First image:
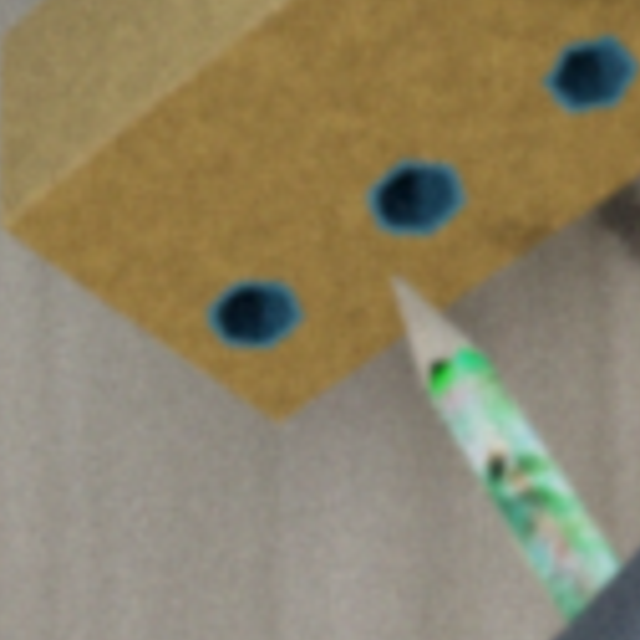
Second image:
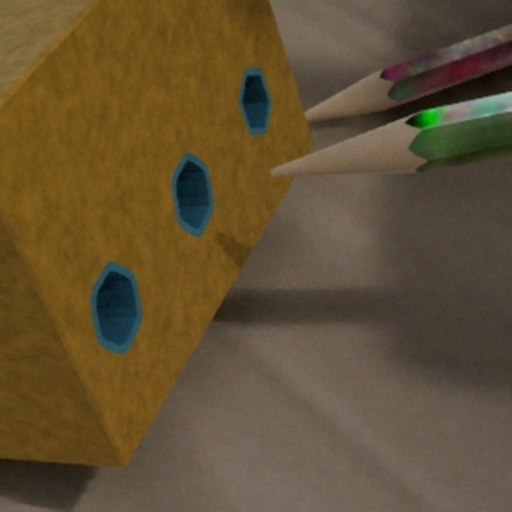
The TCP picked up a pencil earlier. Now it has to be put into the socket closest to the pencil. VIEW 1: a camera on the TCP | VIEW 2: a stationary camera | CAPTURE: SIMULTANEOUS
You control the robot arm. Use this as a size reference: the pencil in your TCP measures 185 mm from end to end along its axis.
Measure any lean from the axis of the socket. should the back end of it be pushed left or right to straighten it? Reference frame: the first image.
left
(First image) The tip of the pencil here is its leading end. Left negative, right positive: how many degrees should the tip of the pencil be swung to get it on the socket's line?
12°
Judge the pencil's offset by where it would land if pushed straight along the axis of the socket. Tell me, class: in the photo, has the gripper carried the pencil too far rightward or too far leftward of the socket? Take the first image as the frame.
It has carried it too far leftward.
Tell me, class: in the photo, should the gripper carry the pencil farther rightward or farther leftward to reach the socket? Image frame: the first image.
It should carry it farther rightward.
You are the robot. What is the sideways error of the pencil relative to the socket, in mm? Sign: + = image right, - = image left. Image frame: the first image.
-4.3 mm
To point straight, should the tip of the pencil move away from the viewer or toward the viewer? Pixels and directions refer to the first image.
toward
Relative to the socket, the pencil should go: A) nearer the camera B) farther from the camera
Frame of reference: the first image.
B
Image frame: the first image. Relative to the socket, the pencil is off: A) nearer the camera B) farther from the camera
A
